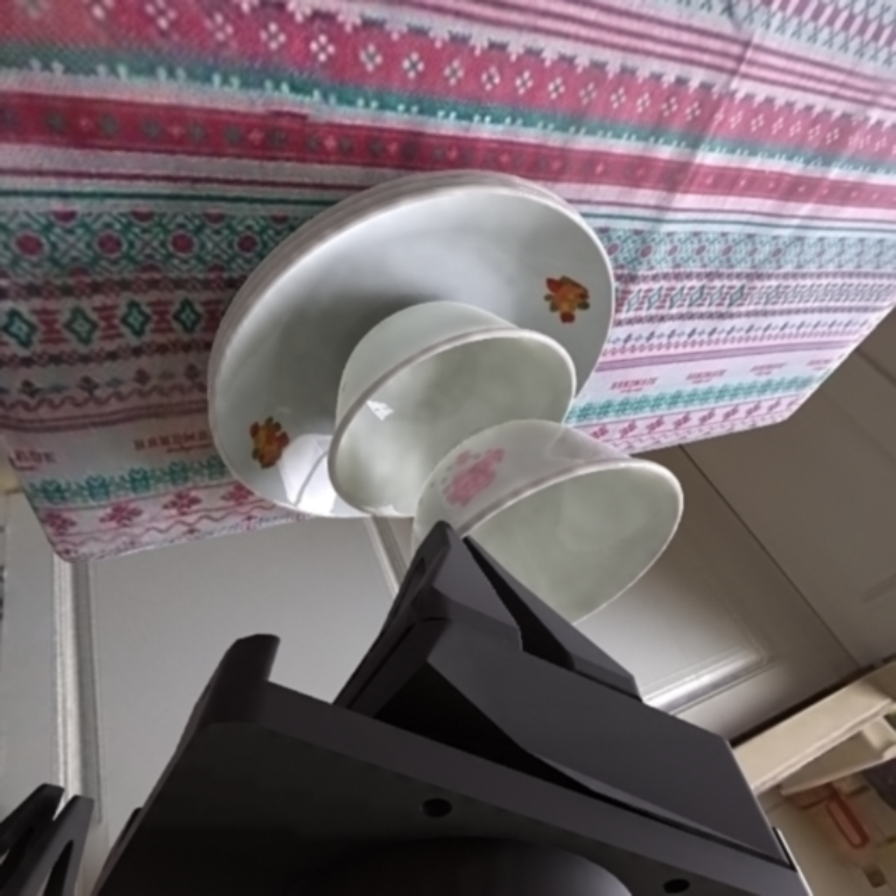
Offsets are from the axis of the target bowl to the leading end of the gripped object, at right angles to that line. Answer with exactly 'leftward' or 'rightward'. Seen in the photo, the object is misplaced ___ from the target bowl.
rightward
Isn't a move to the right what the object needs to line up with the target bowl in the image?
No
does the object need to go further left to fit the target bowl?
yes
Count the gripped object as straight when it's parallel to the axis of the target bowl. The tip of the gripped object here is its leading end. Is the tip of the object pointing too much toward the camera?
No
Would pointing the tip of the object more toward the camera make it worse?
No
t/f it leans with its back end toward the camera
true
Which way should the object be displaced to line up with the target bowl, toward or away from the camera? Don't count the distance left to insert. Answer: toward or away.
toward
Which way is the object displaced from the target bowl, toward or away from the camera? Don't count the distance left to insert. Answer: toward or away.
away
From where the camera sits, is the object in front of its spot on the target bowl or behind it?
behind
